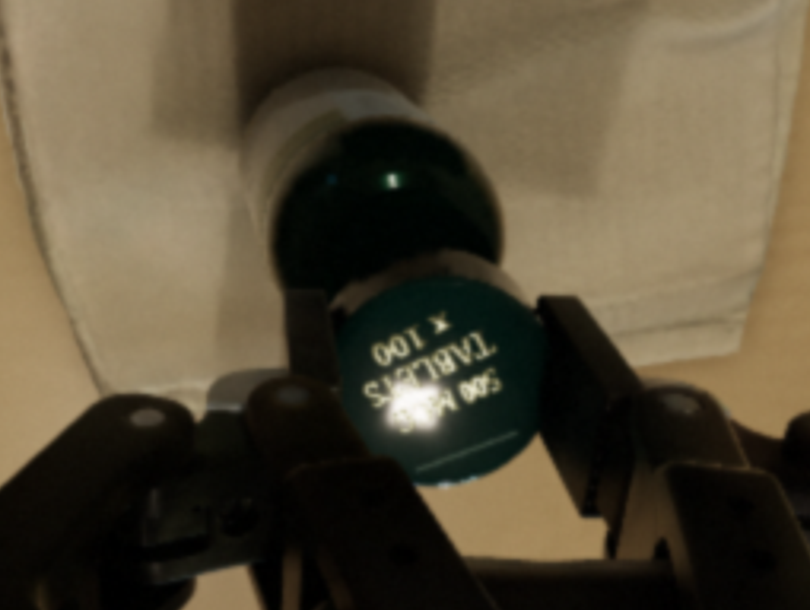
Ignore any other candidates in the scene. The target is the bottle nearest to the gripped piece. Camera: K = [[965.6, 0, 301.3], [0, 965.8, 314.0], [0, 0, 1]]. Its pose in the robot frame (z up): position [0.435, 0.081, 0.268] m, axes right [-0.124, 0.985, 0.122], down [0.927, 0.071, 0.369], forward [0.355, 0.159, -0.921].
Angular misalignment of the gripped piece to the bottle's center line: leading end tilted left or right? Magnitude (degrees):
right, 7 degrees
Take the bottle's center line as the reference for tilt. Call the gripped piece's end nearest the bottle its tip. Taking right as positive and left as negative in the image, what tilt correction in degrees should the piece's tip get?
-7°
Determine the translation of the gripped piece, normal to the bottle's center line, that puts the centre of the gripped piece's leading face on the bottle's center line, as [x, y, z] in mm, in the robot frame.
[-10.2, -2.3, 0.0]
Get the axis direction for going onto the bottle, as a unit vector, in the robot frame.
[0.00, 0.00, -1.00]
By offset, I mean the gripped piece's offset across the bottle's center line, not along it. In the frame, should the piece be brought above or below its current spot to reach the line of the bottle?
Above
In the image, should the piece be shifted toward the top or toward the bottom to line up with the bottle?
Toward the top
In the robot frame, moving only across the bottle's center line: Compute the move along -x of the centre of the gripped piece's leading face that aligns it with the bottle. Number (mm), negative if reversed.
10
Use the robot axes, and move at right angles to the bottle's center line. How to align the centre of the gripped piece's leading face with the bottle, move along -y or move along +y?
-y
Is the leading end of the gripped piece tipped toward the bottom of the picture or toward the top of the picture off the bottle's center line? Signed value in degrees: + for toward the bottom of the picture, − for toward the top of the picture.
-2
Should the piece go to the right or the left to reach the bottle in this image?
The left
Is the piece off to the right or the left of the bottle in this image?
The right
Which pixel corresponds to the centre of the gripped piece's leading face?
[427, 352]
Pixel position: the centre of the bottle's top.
[414, 283]
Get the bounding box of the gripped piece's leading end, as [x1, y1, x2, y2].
[316, 247, 540, 448]
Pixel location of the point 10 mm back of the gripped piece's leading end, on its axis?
[435, 378]
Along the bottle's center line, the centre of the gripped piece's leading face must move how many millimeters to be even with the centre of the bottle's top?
8 mm
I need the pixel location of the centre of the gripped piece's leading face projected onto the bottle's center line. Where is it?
[425, 298]
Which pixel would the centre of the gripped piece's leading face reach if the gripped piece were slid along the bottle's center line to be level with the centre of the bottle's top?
[418, 336]
